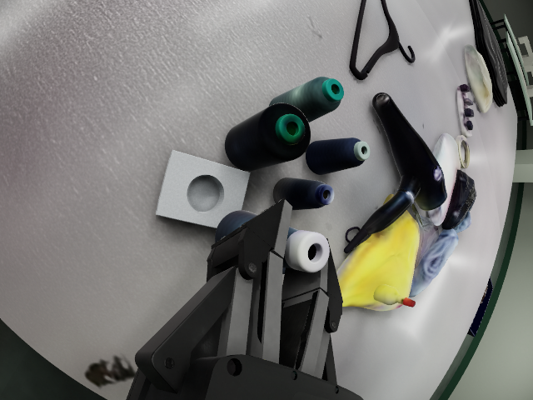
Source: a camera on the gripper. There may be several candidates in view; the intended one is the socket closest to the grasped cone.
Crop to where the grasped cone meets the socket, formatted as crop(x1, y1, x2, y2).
crop(170, 130, 370, 330)
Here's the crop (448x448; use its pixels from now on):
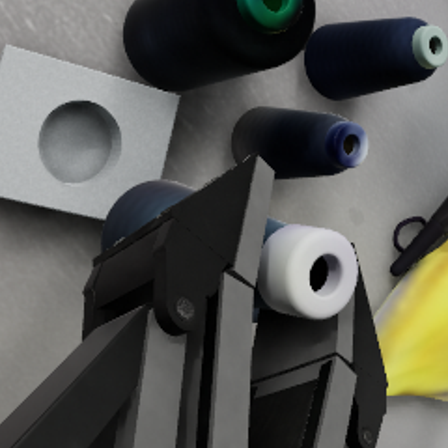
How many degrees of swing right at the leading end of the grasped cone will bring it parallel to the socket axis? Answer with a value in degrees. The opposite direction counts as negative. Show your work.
Leading end at (157, 241)
50 mm back along its center line: (230, 256)
If it were straight, that would be at (222, 271)
The difference has a component of 8.4 px right
At about 3.32 px/mm, that's 8.4 / 3.32 = 2.5 mm
Its rear end leans asin(2.5 / 50) = 3° that way, so its leading end points left
=> 3
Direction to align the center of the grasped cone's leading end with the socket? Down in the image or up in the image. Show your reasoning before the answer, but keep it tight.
Leading end at (157, 241), socket at (80, 143)
Gap along the axis ≈ 102.6 mm
Pushed straight in, it lands at (88, 208)
Its miss has a component of 64.9 px down in the image
Scale that way ≈ 1.97 px/mm
Offset = 64.9 / 1.97 = 32.9 mm
=> Up
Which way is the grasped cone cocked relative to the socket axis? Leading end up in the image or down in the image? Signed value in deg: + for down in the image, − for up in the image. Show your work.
Leading end at (157, 241)
50 mm back along its center line: (230, 256)
If it were straight, that would be at (222, 271)
The difference has a component of 13.3 px up in the image
At about 3.59 px/mm, that's 13.3 / 3.59 = 3.7 mm
Its rear end leans asin(3.7 / 50) = 4° that way, so its leading end points down in the image
=> 4
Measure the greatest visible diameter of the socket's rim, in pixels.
87 px
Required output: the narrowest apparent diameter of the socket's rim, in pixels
83 px
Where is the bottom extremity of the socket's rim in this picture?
(81, 186)
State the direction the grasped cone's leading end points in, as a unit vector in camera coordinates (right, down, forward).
[-0.48, 0.04, 0.87]
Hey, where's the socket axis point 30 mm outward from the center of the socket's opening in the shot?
(95, 143)
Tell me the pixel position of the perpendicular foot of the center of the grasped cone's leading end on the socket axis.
(147, 145)
